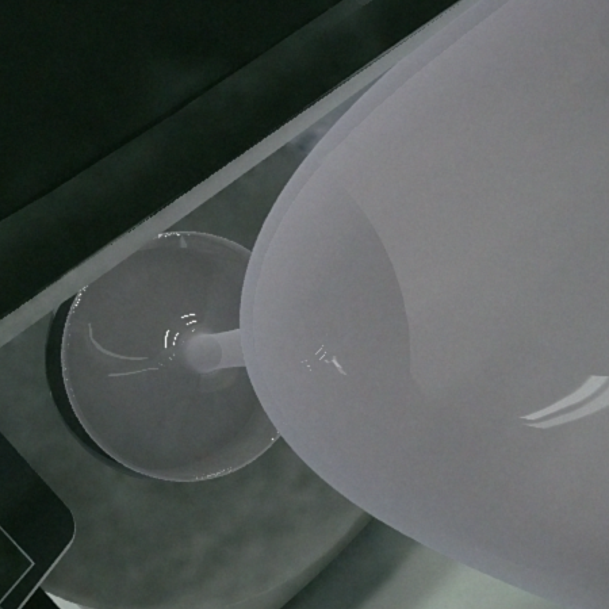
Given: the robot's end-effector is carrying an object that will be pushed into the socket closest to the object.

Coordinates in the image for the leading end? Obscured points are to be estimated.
(188, 355)

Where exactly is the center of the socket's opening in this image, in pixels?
(174, 356)

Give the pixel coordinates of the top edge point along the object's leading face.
(188, 233)

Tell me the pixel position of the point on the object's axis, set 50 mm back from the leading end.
(237, 347)

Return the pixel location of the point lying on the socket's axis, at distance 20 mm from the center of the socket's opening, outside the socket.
(184, 355)

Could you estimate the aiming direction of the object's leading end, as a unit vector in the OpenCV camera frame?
[-0.32, 0.05, 0.95]

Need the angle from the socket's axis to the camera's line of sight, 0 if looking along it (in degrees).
8 degrees

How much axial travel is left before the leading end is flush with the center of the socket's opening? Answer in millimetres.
Unclear from nearly end-on: roughly 0 to 22 mm. A side view would help.

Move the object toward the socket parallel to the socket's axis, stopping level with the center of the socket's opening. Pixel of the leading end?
(186, 356)

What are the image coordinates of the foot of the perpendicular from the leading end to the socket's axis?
(175, 356)

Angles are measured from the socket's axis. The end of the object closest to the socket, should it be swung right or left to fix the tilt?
It should be swung right.

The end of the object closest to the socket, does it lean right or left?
It leans left.

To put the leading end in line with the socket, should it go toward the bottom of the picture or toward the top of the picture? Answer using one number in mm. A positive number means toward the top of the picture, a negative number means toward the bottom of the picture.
0

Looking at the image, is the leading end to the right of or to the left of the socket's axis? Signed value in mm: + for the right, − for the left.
4

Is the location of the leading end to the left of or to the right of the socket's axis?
right

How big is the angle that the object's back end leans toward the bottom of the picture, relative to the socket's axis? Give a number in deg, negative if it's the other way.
-1

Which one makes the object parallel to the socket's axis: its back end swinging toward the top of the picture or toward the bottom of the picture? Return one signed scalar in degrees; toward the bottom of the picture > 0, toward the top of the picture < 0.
1

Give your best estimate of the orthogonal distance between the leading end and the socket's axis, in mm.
4 mm

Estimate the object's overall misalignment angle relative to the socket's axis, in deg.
4 degrees
